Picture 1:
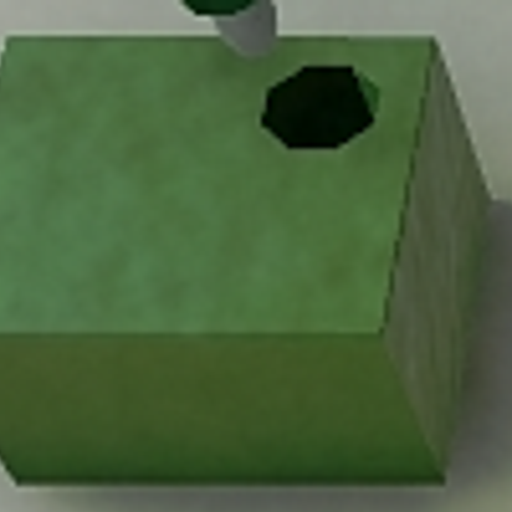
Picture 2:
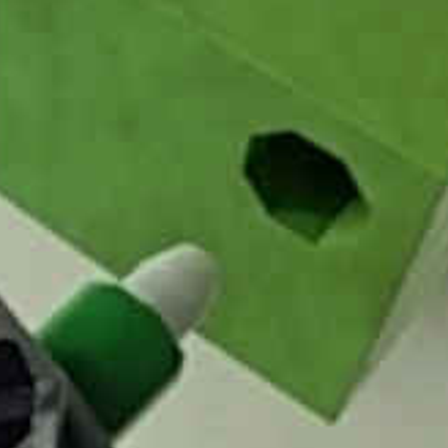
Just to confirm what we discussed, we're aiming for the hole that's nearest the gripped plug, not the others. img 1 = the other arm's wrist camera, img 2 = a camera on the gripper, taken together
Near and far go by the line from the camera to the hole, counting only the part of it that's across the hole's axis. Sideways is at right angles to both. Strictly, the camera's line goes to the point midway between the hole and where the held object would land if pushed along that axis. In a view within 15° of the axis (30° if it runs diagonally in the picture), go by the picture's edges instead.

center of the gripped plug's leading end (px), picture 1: (257, 43)
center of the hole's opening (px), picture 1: (320, 107)
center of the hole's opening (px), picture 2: (304, 189)
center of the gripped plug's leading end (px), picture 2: (201, 263)
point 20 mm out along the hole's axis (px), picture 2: (173, 336)
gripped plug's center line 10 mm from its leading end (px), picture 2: (127, 336)
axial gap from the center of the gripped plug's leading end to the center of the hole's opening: 0.0113 m
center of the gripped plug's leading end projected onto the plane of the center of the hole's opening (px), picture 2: (272, 185)
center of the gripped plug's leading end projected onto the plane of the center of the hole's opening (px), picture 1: (290, 120)
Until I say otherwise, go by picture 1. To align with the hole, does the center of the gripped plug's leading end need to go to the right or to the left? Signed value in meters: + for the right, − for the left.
0.0038
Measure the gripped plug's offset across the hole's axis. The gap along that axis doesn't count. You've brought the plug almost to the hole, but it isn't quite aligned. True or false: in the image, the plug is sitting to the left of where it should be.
True
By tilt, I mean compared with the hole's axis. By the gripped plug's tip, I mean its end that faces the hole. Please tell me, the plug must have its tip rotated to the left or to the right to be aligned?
To the left.
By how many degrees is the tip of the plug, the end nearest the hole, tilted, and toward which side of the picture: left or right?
3° to the right
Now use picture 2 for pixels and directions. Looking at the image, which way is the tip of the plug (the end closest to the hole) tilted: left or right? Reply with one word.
right
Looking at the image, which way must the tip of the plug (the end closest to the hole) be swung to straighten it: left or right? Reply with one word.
left
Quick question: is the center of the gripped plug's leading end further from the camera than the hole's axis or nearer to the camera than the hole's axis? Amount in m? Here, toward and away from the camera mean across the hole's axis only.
further, 0.0029 m
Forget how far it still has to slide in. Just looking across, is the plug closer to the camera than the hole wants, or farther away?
farther away
